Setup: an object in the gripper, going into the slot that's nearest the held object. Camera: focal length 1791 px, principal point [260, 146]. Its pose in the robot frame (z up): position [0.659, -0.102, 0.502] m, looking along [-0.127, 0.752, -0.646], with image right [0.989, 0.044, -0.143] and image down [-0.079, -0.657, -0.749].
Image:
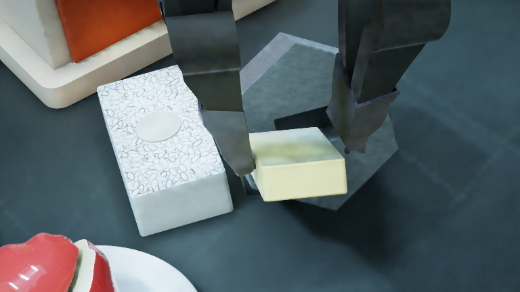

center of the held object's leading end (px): [282, 145]
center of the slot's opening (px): [315, 127]
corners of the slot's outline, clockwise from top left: [273, 119], [349, 100], [357, 134], [282, 154]
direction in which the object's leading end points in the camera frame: [-0.08, -0.14, 0.99]
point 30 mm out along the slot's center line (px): [326, 138]
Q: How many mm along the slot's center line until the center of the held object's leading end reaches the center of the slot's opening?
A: Can't tell exactly from nearly end-on: probably 5 to 68 mm. A look from the side would help.
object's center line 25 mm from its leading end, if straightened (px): [289, 155]
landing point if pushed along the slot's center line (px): [278, 141]
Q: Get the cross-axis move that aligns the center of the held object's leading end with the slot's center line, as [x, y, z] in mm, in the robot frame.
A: [13.1, 4.2, 1.5]
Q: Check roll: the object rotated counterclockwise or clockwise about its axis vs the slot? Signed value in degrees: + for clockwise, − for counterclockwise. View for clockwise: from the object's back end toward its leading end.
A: 9
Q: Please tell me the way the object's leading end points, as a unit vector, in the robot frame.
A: [-0.19, 0.83, -0.53]
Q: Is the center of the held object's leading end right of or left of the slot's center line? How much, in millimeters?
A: 12.9 mm left
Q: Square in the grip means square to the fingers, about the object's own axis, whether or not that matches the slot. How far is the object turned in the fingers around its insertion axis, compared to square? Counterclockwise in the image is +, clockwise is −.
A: -2°
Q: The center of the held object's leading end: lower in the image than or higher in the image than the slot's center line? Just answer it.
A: lower
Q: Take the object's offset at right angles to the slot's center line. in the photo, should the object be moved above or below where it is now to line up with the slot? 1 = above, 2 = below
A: 1
